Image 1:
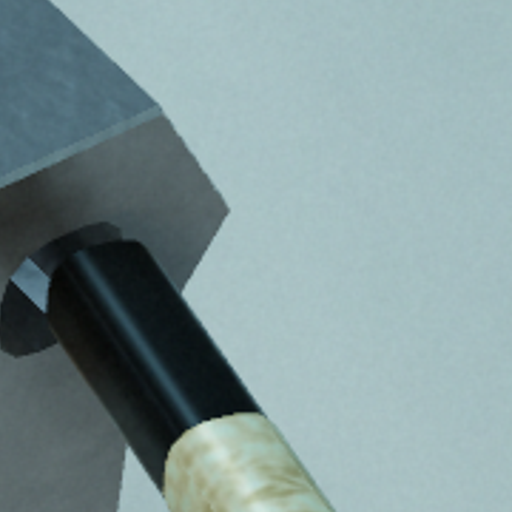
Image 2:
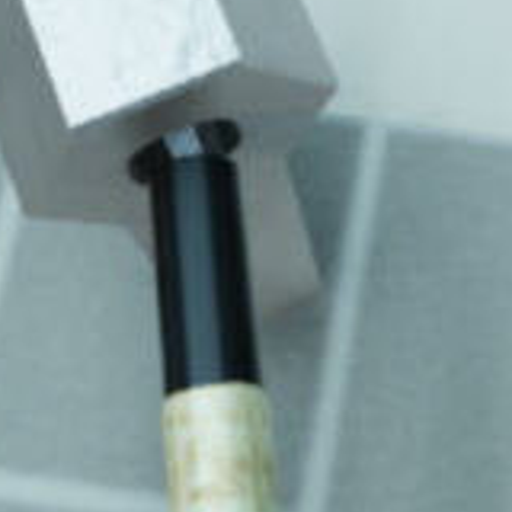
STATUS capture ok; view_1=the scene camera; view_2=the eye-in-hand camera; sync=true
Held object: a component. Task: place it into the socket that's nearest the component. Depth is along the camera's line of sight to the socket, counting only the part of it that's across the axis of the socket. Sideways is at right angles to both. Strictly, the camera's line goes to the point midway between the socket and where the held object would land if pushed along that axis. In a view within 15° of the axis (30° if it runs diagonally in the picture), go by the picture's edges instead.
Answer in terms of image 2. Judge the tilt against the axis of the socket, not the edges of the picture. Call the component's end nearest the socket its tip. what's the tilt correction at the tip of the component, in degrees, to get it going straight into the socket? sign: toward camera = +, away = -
+7°
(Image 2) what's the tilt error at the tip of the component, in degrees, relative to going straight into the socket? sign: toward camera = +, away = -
-7°
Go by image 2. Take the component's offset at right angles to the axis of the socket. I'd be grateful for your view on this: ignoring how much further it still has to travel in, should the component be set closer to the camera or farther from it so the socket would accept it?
farther
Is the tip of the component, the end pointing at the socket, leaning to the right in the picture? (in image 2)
Yes
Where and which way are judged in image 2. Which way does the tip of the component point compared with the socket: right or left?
Right
